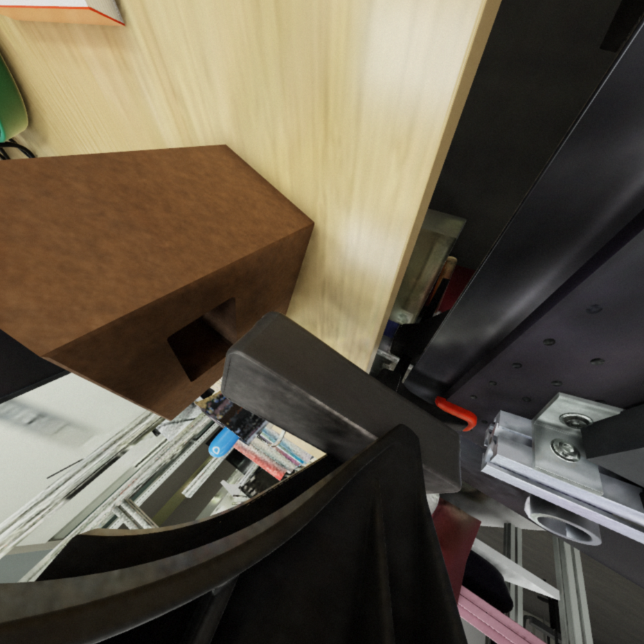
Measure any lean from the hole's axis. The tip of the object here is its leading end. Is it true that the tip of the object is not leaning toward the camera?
No
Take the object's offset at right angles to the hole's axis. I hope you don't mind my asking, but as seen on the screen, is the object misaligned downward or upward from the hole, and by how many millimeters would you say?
Upward, 6 mm
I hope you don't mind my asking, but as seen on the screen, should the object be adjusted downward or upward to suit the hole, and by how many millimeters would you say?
Downward, 6 mm
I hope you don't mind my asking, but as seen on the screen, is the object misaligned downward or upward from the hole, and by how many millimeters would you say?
Upward, 6 mm
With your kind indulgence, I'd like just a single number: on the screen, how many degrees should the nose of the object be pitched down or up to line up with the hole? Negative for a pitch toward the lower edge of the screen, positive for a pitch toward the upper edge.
+6°
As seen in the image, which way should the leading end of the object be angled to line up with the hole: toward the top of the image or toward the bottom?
top
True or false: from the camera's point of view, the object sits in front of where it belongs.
True
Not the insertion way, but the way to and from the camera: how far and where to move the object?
5 mm farther from the camera
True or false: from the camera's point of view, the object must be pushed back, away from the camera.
True
